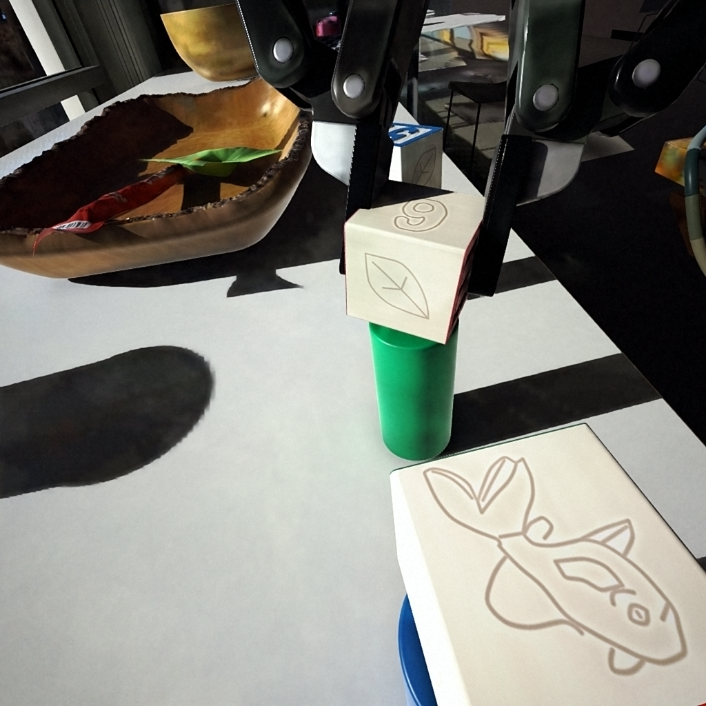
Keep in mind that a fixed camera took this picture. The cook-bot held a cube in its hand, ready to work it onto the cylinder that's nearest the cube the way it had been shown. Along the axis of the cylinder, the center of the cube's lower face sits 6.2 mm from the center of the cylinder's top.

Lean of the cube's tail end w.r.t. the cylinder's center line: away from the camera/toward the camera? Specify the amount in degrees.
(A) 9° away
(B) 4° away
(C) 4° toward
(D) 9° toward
C

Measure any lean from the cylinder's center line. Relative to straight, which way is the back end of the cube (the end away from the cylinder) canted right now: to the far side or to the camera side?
Camera side

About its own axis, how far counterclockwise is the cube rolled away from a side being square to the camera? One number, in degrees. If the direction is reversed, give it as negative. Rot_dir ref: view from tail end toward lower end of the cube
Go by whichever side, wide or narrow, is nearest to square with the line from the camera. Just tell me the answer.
-15

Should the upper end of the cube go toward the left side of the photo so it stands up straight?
Yes

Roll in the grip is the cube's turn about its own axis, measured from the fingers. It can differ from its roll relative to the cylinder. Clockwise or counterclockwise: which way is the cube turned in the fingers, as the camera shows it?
clockwise

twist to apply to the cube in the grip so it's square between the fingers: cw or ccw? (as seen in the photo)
ccw

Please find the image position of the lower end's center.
[411, 301]

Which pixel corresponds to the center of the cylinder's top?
[413, 317]

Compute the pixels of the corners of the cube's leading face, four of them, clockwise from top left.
[383, 265], [472, 288], [446, 346], [346, 316]

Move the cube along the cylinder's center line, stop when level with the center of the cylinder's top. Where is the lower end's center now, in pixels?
[411, 317]

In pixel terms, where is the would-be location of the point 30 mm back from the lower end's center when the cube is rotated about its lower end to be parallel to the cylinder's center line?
[409, 207]
